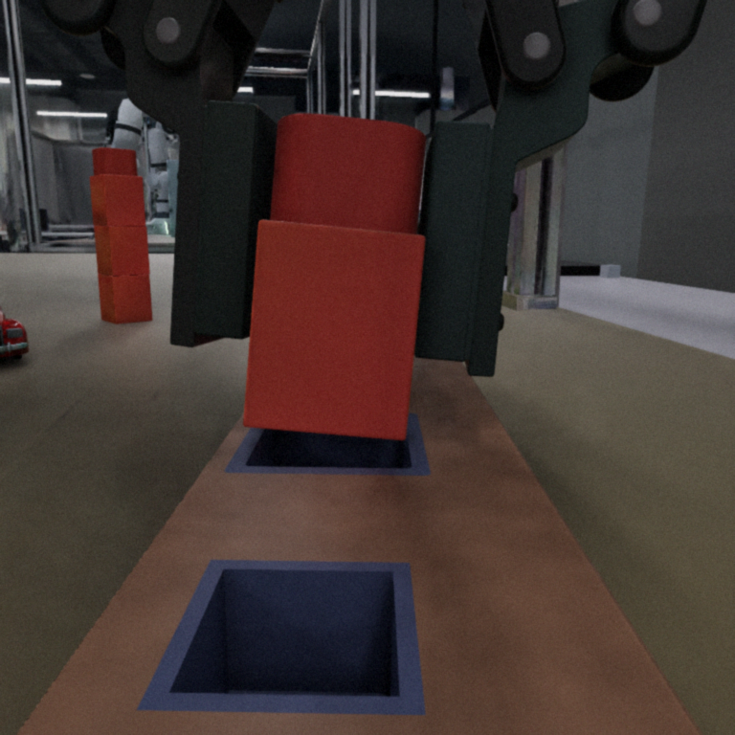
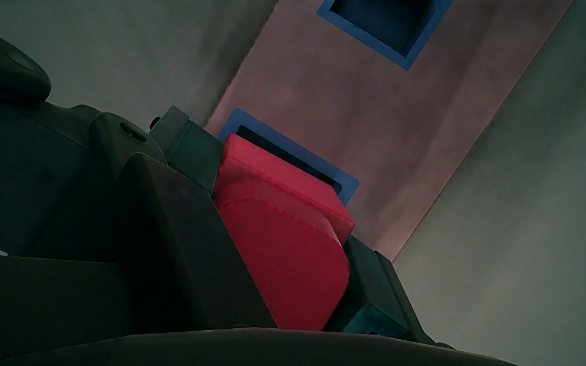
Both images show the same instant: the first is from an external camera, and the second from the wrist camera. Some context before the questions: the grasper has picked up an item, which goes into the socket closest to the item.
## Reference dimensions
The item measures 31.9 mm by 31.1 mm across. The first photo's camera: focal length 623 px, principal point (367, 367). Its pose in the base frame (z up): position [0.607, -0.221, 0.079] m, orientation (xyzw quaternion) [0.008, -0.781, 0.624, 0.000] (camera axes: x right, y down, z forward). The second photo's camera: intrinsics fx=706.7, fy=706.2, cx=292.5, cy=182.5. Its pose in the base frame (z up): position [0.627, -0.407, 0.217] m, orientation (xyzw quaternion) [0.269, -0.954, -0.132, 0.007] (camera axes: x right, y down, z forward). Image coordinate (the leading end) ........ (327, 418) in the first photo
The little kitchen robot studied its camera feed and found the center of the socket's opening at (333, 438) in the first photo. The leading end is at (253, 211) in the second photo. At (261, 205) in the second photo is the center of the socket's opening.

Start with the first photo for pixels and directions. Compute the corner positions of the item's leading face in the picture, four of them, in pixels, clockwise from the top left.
(265, 400), (394, 411), (406, 441), (242, 426)

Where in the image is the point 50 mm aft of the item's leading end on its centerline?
(348, 180)

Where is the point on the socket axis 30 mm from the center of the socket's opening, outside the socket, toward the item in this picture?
(333, 301)

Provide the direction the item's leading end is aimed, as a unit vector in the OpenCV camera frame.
[-0.09, 0.99, 0.10]

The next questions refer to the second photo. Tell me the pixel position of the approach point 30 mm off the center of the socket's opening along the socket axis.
(248, 242)

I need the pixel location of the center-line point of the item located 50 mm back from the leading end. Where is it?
(258, 272)

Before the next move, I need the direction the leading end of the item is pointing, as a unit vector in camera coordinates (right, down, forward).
[-0.07, -0.20, 0.98]

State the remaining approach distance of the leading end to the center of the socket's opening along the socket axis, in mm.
5.0 mm

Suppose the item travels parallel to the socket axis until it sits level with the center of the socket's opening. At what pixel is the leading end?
(255, 206)

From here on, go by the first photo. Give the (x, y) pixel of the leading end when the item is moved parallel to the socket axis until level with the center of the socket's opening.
(327, 440)

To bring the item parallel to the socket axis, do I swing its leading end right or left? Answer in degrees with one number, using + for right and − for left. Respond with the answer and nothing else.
5

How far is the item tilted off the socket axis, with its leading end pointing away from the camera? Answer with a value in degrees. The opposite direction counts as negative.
-7

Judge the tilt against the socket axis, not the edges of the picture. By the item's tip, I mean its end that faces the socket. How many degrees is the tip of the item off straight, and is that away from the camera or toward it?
7°, toward the camera

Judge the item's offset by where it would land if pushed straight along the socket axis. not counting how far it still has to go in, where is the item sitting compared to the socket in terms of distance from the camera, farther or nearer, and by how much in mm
nearer, 0.9 mm

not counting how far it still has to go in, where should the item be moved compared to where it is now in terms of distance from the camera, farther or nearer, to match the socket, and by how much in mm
farther, 0.9 mm

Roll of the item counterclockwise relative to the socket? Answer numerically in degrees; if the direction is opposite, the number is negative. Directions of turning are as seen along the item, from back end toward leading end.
2

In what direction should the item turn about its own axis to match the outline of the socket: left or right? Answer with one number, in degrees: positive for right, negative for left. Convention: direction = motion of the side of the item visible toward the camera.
-2

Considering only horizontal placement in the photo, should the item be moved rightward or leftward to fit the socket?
It should be moved rightward.

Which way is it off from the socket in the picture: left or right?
Left

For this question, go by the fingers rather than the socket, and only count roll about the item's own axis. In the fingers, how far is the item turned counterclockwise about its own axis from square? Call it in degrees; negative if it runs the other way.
7
